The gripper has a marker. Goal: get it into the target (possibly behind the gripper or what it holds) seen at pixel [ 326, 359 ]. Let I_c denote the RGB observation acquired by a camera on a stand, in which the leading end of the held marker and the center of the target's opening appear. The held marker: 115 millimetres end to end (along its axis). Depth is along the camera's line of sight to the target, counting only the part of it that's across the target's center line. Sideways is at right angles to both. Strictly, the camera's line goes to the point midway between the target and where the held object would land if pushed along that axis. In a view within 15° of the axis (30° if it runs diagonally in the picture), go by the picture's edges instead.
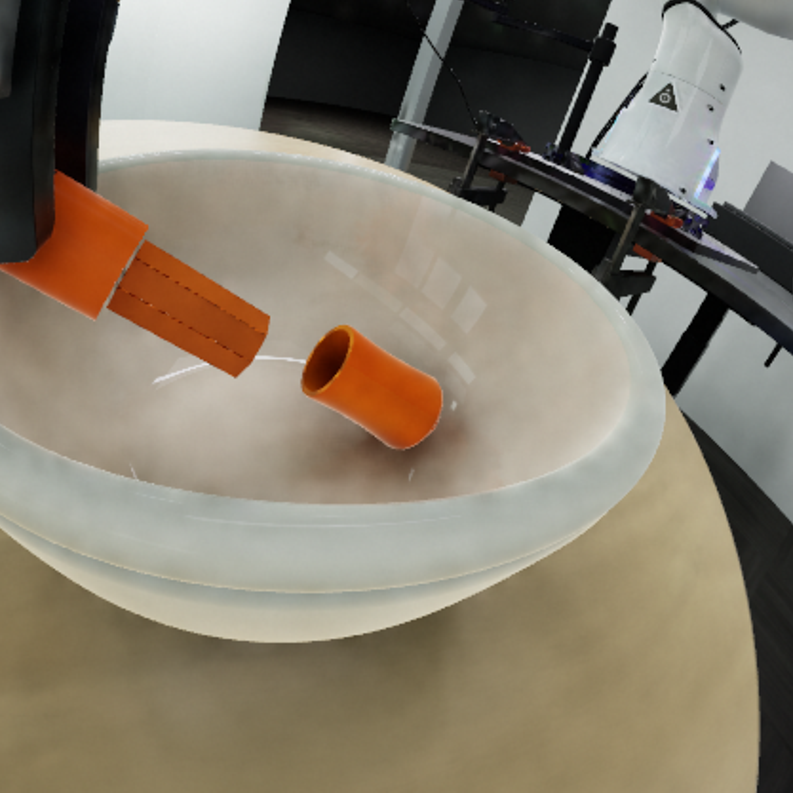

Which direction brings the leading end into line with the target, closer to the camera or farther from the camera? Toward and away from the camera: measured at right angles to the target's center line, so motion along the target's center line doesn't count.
Farther
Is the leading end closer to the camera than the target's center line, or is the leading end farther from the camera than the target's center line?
Closer
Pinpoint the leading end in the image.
(248, 345)
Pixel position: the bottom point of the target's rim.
(307, 390)
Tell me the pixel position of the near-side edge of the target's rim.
(340, 367)
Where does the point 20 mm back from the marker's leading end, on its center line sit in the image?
(155, 292)
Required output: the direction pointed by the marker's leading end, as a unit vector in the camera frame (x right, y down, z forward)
[0.65, 0.37, 0.66]
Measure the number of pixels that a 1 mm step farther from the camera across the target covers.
2.1
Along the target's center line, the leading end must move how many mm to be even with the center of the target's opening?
18.1 mm
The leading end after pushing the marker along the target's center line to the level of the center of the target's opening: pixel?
(323, 388)
